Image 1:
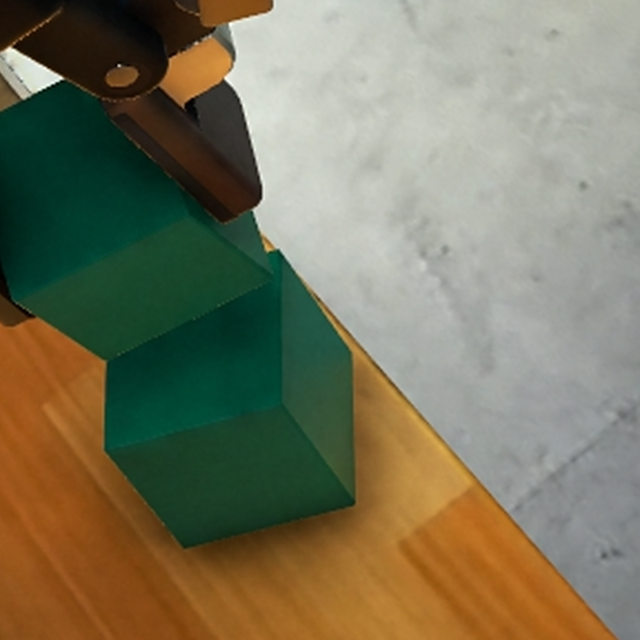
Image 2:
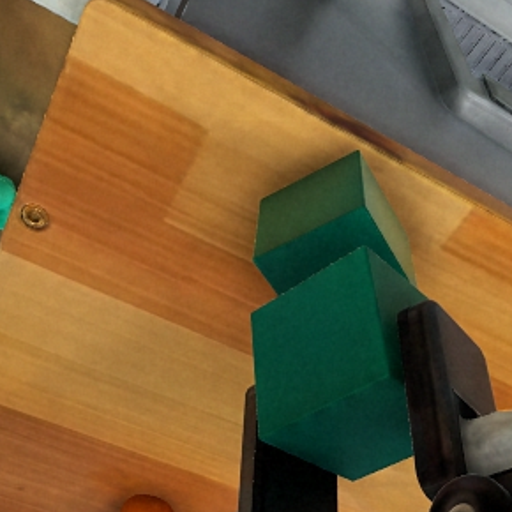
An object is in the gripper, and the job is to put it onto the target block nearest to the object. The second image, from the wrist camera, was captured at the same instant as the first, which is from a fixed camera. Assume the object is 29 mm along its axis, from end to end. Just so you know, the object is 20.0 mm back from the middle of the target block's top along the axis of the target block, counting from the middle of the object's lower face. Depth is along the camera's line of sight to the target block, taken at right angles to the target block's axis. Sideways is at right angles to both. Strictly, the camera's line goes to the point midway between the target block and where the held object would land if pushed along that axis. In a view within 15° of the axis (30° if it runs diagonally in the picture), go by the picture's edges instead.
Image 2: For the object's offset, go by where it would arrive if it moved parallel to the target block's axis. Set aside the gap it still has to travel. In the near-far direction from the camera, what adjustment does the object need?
Move it farther from the camera.
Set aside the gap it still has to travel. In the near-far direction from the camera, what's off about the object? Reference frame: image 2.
It's too near the camera.
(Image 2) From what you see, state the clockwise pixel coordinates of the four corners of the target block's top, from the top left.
(250, 260), (364, 204), (421, 301), (314, 347)
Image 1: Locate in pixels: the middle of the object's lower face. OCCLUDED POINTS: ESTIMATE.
(163, 237)
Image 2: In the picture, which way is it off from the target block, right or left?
right
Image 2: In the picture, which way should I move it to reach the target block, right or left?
left
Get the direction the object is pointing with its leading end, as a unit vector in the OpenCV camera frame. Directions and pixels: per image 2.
[-0.11, -0.81, 0.58]
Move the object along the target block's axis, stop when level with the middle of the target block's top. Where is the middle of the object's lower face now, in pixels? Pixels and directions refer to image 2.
(345, 257)
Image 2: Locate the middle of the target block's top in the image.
(337, 281)
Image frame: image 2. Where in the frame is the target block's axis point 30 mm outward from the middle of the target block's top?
(340, 367)
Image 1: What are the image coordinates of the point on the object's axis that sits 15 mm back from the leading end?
(117, 203)
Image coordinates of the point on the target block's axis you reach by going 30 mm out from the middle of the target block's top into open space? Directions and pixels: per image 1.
(104, 233)
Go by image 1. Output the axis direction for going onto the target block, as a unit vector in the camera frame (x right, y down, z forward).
[0.41, 0.57, 0.71]
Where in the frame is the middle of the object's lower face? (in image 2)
(348, 310)
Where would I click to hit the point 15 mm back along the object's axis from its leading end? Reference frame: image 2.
(358, 371)
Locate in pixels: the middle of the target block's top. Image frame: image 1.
(191, 348)
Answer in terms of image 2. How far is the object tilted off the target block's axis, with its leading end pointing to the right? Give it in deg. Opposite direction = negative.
-5
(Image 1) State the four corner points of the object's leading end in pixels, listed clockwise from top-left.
(54, 196), (221, 112), (276, 280), (104, 364)
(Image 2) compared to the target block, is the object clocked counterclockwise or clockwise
counterclockwise
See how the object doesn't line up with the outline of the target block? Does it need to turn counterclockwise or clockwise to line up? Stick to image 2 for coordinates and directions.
clockwise
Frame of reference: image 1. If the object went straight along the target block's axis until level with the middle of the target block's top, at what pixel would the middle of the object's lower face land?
(219, 313)
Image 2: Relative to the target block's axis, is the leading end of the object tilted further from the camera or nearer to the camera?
Nearer
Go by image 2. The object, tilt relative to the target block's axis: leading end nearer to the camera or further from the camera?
Nearer
